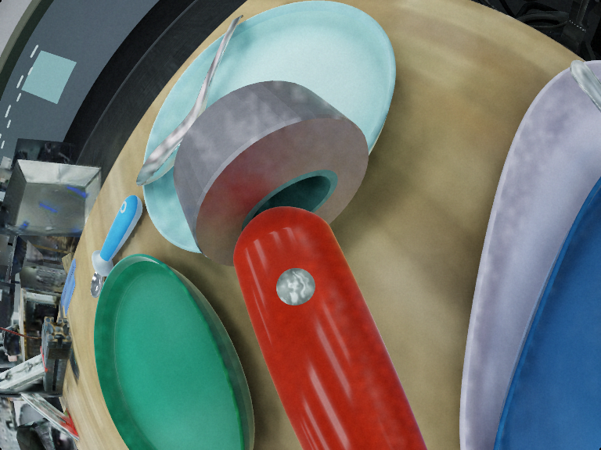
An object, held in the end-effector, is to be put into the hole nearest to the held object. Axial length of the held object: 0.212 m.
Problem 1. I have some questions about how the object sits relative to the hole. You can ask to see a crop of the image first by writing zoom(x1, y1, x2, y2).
zoom(100, 100, 450, 450)
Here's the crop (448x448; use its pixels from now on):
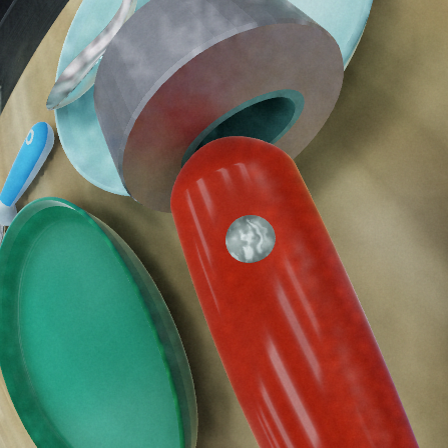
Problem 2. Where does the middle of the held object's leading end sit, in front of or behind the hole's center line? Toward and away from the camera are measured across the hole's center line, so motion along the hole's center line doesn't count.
in front
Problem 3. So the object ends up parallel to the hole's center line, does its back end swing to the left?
no
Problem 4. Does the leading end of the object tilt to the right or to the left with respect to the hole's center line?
right
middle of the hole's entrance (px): [245, 135]
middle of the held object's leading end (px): [216, 142]
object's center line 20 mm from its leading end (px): [266, 273]
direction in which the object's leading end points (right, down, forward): [-0.35, -0.81, 0.47]
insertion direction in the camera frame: [-0.53, -0.72, 0.44]
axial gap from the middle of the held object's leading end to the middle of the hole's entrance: 0 mm
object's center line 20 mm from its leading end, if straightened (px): [295, 258]
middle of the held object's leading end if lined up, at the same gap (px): [247, 137]
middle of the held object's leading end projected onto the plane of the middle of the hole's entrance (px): [214, 140]
